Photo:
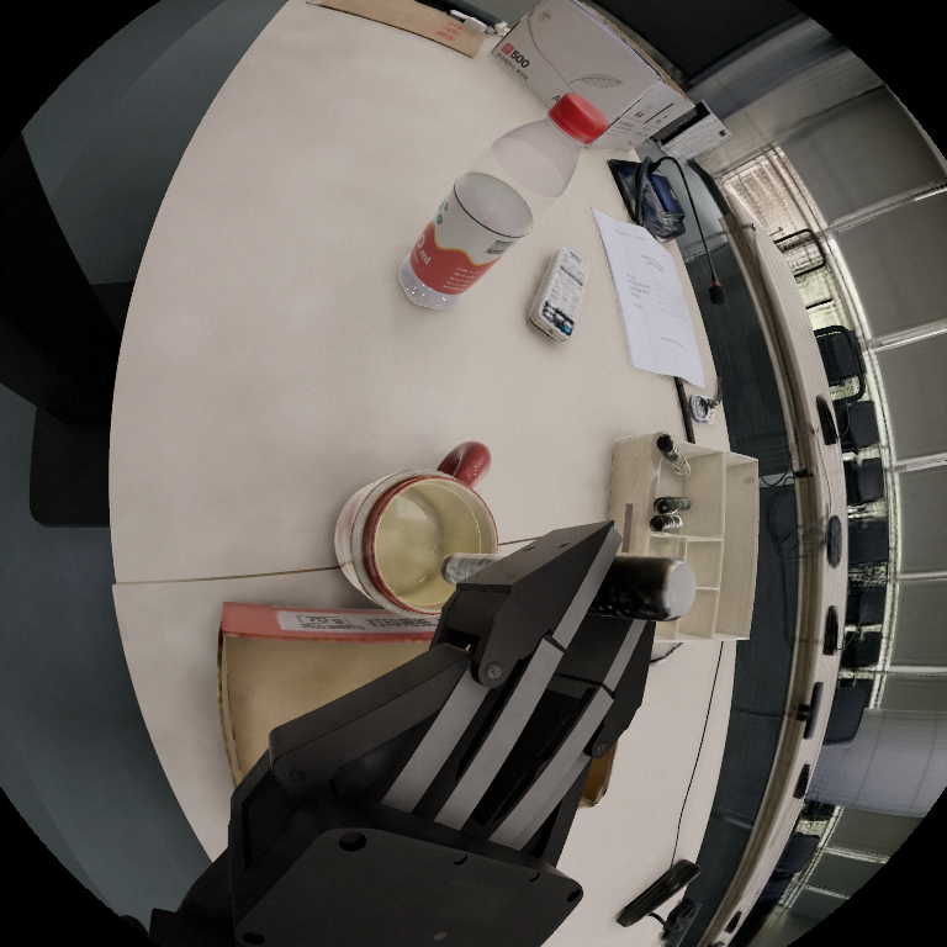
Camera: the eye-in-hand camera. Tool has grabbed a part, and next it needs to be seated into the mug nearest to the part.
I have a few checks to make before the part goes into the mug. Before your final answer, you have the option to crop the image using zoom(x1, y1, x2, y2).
zoom(300, 370, 600, 670)
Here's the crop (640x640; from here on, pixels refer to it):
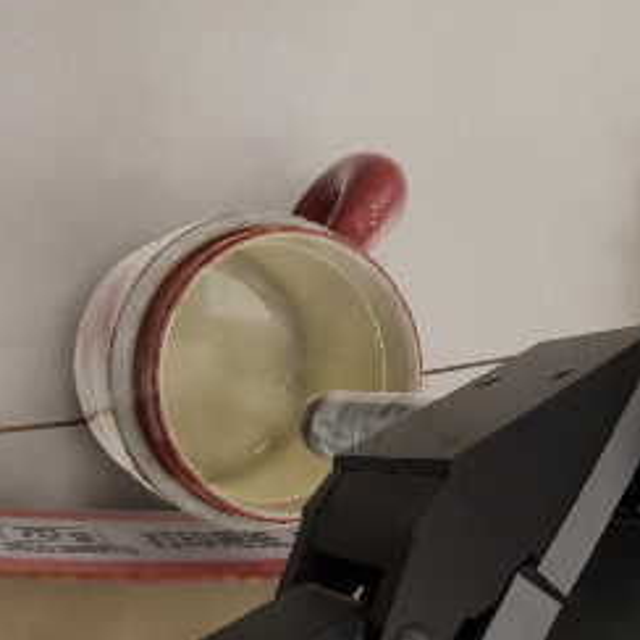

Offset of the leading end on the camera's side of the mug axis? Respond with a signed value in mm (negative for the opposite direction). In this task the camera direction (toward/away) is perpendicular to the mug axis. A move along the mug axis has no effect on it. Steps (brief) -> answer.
Leading end at [320, 423], mug at [298, 376]
Gap along the axis ≈ 2.5 mm
Pushed straight in, it lands at [316, 422]
Its miss has a component of 25.0 px farther from the camera
Scale that way ≈ 3.47 px/mm
Offset = 25.0 / 3.47 = 7.2 mm
=> -7.2

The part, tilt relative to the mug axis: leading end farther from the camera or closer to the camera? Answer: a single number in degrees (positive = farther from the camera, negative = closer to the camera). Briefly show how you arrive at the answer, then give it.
If it were straight, the part would be seen about 26° from end-on
It's seen about 23° from end-on
Its rear end leans 26 - 23 = 3° closer to the camera, so its leading end points farther from the camera
=> 3

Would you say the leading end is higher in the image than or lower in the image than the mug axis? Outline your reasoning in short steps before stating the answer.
Leading end at [320, 423], mug at [298, 376]
Gap along the axis ≈ 2.5 mm
Pushed straight in, it lands at [316, 422]
Its miss has a component of 42.6 px down in the image
Scale that way ≈ 3.8 px/mm
Offset = 42.6 / 3.8 = 11.2 mm
=> lower
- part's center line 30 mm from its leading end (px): [370, 430]
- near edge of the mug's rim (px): [163, 351]
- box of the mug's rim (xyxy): [162, 236, 417, 514]
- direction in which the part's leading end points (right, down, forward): [-0.44, 0.17, 0.88]
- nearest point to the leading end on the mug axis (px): [302, 377]
